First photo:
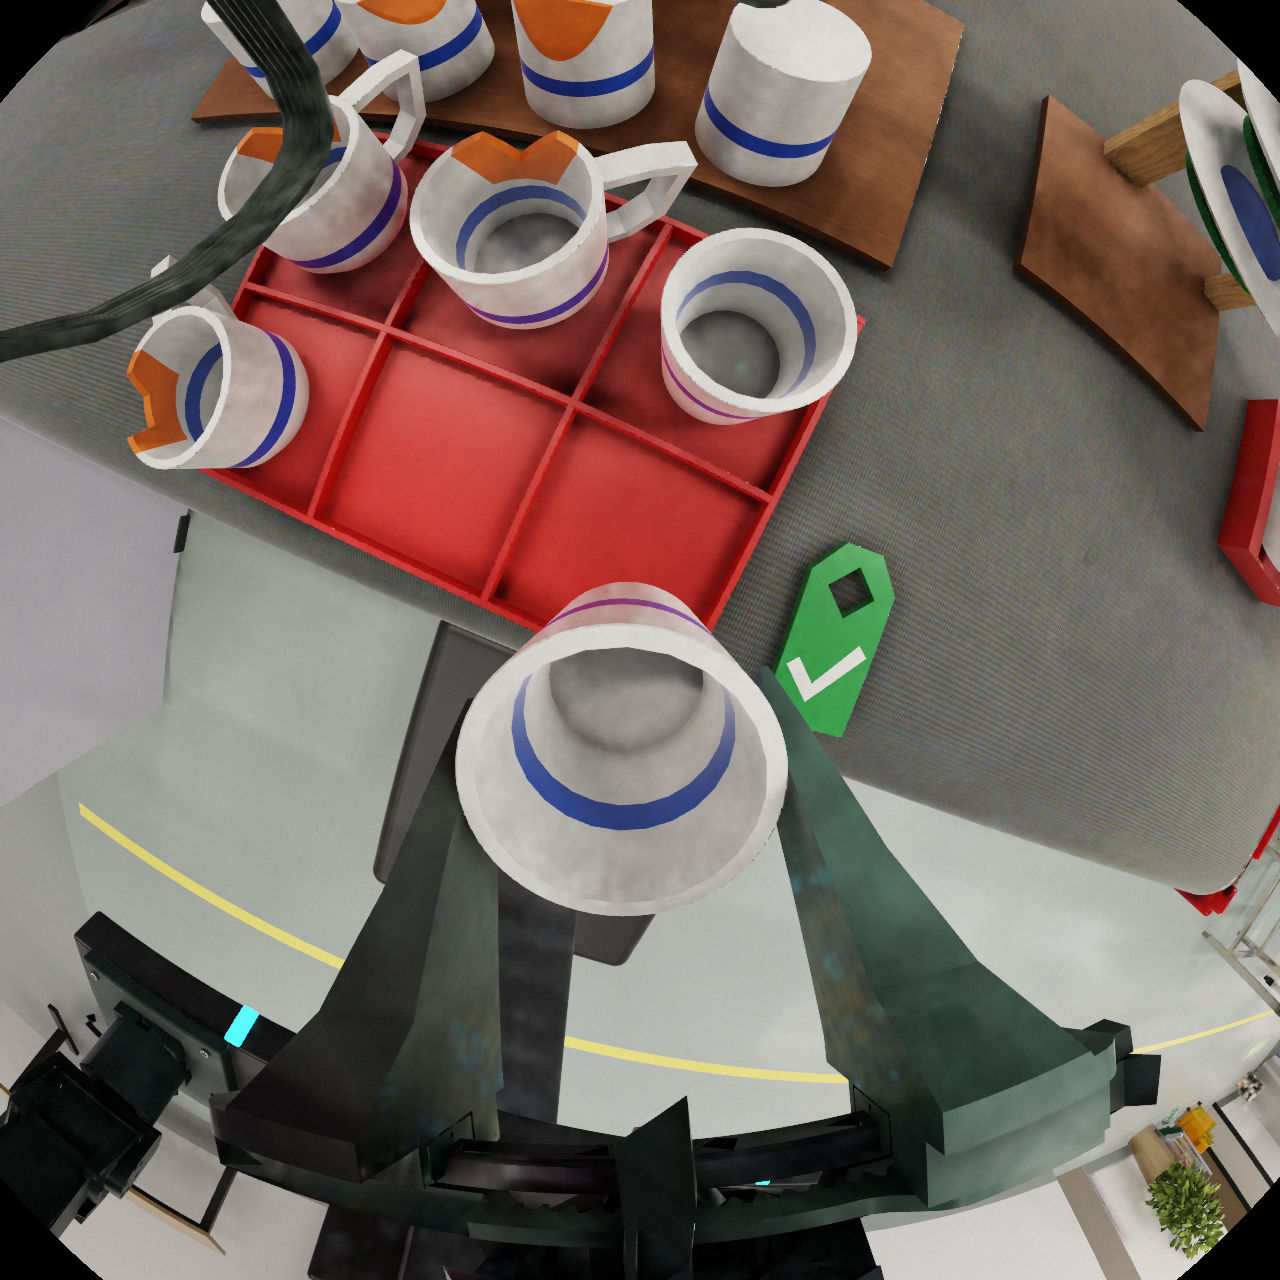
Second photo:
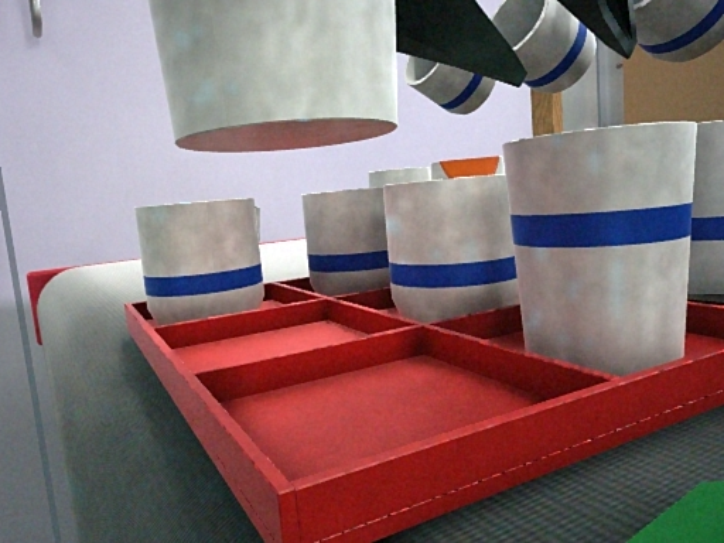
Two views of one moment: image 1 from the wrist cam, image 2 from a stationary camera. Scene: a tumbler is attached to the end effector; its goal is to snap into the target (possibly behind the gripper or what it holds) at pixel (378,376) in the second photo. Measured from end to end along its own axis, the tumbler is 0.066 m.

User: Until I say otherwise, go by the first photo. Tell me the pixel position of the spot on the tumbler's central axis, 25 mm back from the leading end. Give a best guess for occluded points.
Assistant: (625, 698)
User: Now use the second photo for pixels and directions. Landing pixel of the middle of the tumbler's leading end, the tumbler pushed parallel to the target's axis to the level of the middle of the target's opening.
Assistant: (315, 410)
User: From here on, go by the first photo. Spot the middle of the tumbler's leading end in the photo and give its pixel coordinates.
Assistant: (626, 665)
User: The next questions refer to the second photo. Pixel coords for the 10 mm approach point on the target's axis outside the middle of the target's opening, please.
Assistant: (375, 337)
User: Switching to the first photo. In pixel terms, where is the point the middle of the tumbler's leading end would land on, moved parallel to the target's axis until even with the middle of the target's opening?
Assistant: (627, 617)
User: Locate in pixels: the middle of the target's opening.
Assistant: (625, 550)
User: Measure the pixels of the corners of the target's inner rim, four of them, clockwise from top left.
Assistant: (574, 407), (769, 502), (674, 687), (486, 601)
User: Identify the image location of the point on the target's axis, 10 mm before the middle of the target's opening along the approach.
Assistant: (625, 553)
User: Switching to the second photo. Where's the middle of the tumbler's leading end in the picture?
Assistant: (288, 138)
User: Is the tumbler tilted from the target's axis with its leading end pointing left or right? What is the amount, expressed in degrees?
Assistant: 0°
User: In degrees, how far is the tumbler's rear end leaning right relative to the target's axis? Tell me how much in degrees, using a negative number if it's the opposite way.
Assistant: 0
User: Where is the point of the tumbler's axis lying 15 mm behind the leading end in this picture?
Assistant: (280, 61)
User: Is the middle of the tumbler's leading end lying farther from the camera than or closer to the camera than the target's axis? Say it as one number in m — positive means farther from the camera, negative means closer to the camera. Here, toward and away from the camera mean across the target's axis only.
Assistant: -0.019
